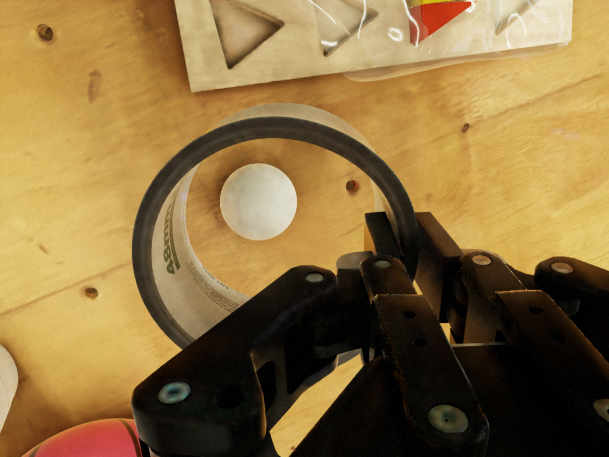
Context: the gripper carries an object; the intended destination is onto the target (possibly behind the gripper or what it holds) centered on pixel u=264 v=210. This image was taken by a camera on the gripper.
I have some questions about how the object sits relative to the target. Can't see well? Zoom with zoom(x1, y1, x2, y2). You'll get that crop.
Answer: zoom(130, 40, 460, 370)
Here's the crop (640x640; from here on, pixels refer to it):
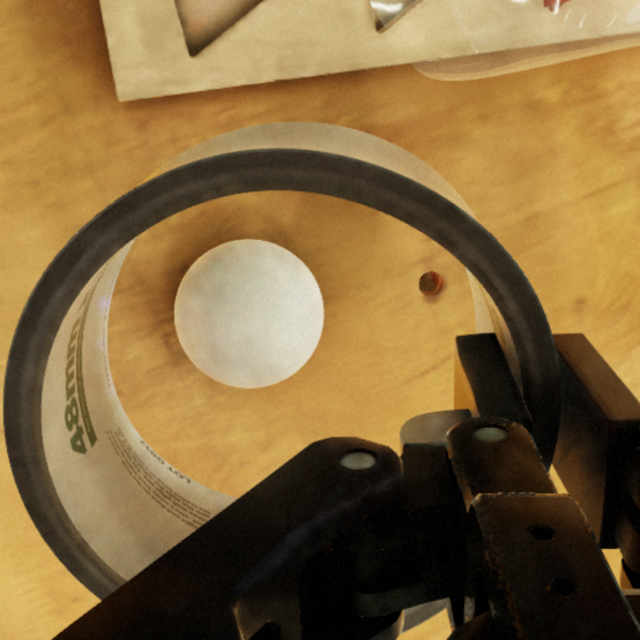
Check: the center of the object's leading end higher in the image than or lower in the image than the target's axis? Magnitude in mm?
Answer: Higher, 6.7 mm
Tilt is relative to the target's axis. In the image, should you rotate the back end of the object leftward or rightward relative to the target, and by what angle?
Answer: Rightward, 12.7°
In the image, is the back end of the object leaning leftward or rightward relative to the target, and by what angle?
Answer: Leftward, 12.7°
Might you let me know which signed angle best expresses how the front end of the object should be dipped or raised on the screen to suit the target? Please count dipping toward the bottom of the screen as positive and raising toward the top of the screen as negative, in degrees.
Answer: +3.4°
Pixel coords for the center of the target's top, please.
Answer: (260, 330)
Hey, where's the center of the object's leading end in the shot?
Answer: (288, 337)
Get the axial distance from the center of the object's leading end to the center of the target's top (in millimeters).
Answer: 35.3 mm
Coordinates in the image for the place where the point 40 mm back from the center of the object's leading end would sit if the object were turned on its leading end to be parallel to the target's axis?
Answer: (329, 391)
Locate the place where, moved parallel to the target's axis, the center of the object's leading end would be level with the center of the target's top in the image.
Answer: (263, 303)
